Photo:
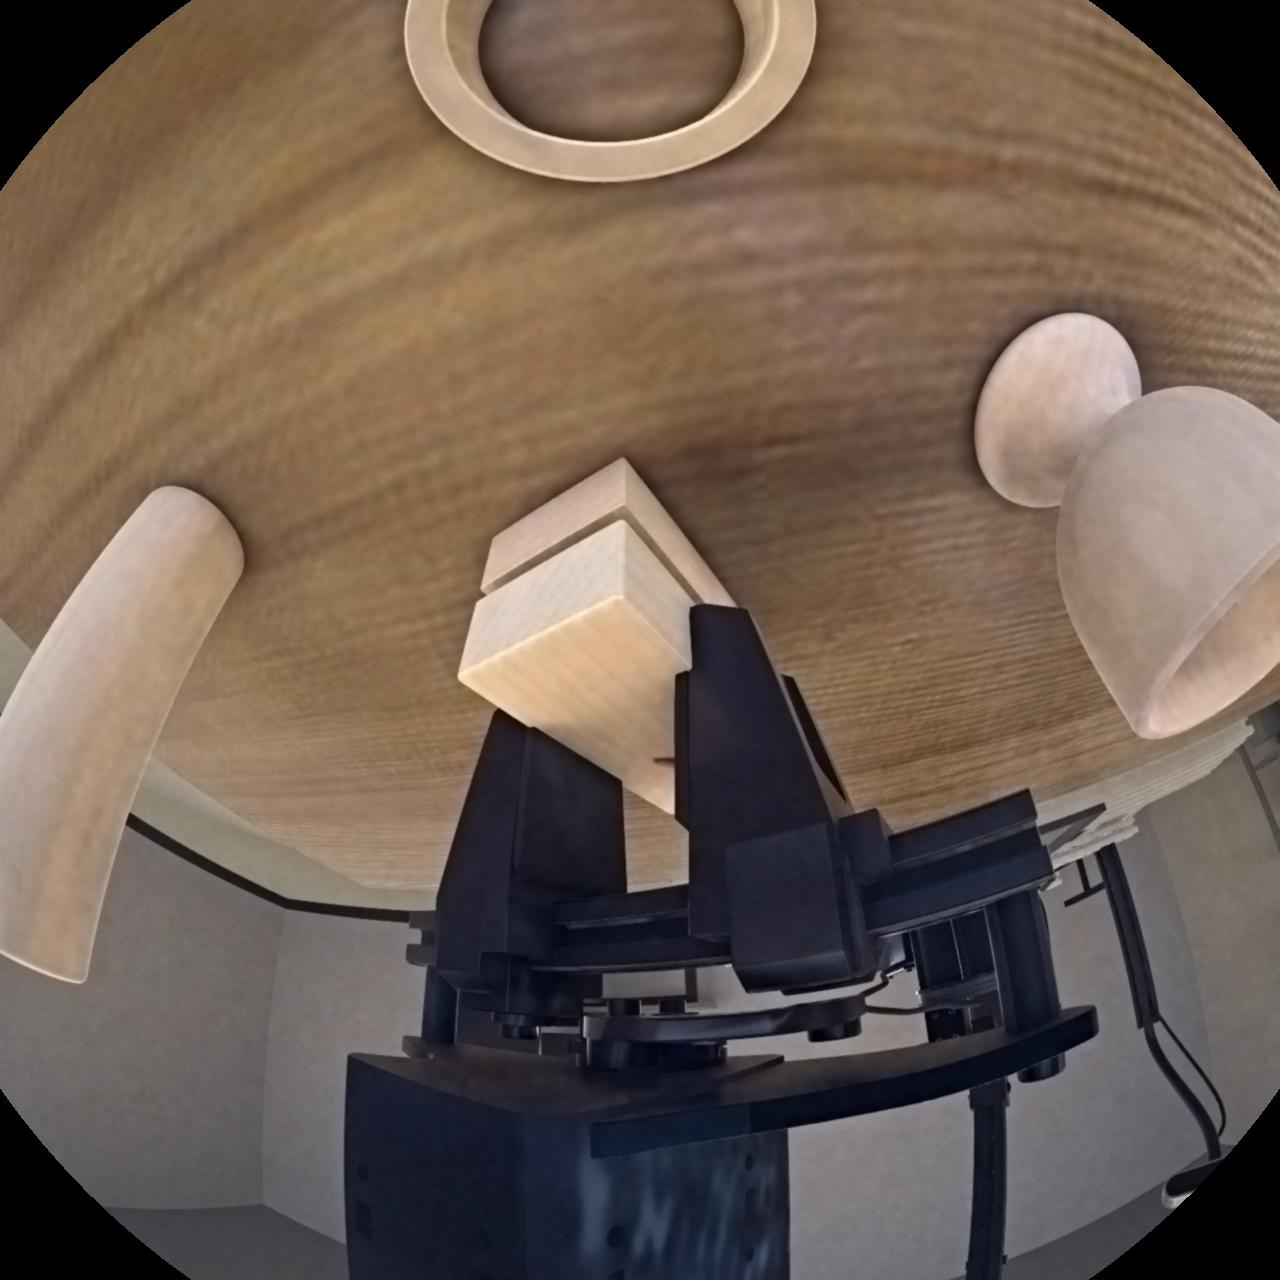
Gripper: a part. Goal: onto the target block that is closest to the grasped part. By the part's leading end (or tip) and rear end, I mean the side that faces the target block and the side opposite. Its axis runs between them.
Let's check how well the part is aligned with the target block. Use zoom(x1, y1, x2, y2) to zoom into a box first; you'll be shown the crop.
zoom(380, 380, 860, 860)
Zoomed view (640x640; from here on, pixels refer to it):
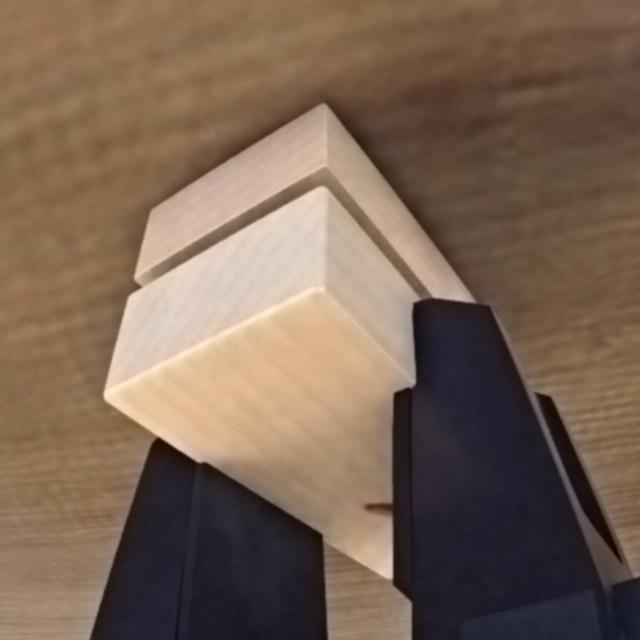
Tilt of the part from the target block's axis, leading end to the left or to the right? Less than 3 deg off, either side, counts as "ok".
ok
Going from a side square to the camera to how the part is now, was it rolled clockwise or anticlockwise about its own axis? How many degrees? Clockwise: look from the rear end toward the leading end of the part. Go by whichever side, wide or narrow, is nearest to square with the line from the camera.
anticlockwise, 32 deg
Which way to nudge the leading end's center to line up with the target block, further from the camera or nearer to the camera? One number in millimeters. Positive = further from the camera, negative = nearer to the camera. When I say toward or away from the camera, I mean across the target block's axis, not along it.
1.9
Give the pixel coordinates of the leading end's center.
(362, 380)
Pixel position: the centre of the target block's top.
(358, 360)
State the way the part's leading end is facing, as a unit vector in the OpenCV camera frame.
[-0.01, -0.76, 0.65]
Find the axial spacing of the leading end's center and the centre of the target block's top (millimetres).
5.0 mm
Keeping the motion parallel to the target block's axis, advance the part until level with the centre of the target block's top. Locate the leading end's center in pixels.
(360, 351)
